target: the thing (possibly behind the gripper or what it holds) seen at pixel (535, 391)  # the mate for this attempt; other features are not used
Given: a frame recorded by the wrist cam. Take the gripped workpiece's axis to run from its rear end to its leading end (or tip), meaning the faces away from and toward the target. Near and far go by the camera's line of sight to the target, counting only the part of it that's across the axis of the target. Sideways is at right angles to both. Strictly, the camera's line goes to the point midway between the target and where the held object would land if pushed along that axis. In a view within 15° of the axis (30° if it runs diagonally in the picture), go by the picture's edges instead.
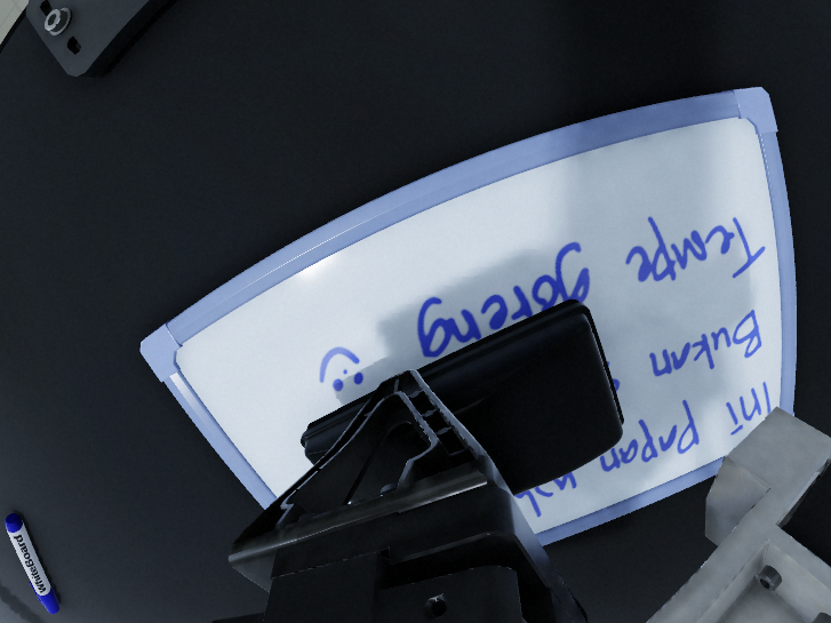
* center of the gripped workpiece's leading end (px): (464, 418)
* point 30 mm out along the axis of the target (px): (554, 429)
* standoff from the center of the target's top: 0.026 m
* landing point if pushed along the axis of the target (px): (458, 386)
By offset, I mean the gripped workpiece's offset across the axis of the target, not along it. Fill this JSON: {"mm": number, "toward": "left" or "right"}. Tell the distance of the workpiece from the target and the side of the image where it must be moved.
{"mm": 31, "toward": "right"}
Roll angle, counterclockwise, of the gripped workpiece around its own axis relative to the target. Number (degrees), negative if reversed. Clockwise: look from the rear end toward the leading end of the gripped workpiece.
5
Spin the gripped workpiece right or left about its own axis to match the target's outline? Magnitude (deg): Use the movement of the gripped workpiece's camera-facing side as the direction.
right, 5°
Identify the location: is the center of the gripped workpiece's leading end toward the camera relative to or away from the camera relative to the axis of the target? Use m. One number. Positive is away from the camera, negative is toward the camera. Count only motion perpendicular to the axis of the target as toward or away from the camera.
-0.015
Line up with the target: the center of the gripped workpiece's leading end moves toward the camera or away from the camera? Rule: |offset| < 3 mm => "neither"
away
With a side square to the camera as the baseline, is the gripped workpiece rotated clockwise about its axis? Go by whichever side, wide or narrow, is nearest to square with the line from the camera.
no
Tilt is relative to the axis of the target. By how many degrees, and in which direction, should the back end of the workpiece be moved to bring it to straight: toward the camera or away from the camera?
6°, toward the camera
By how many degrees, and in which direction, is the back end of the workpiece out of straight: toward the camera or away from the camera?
6°, away from the camera
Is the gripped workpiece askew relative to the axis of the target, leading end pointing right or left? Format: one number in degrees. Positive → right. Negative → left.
2
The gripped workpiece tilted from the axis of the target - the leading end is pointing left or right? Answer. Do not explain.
right
